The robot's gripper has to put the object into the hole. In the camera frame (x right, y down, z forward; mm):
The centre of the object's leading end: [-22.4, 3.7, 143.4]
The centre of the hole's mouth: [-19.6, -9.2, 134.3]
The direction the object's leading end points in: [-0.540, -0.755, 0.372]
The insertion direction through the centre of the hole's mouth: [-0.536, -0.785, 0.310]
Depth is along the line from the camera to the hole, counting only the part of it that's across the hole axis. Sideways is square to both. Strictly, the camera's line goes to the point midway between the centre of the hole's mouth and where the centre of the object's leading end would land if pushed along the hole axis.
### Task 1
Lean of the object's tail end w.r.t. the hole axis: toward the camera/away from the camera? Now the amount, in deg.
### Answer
toward, 3.9 degrees

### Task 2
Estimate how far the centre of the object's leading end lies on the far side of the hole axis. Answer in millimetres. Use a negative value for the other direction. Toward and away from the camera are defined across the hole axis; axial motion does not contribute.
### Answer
+13

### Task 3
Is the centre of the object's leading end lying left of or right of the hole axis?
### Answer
left
